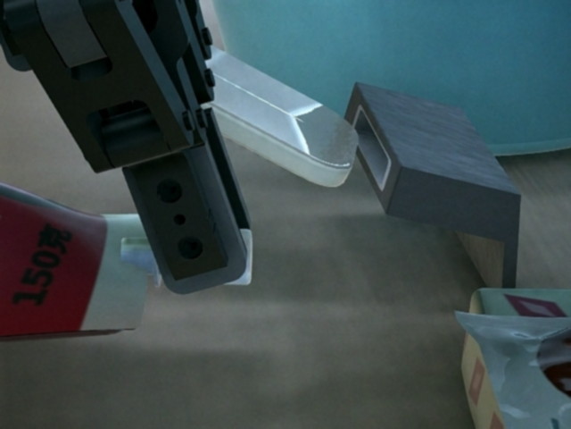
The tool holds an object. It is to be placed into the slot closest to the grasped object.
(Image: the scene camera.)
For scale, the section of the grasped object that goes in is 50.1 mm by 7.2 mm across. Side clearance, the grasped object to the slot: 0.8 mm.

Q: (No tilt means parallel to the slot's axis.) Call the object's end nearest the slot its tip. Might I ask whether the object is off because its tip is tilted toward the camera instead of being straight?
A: Yes
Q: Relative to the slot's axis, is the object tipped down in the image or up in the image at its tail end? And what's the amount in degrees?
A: 15 degrees up
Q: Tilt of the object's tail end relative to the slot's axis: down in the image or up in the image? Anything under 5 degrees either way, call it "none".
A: Up
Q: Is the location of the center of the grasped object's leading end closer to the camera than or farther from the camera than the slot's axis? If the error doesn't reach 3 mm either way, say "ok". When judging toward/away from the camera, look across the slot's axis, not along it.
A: Closer
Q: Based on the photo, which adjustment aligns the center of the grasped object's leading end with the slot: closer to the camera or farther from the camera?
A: Farther
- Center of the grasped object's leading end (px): (351, 160)
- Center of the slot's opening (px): (370, 145)
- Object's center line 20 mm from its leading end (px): (294, 129)
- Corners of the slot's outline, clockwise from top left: (360, 107), (389, 160), (380, 187), (352, 132)
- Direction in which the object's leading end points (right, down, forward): [0.88, 0.47, 0.08]
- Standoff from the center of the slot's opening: 7.6 mm
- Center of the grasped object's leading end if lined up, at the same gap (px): (347, 140)
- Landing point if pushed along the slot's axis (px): (374, 165)
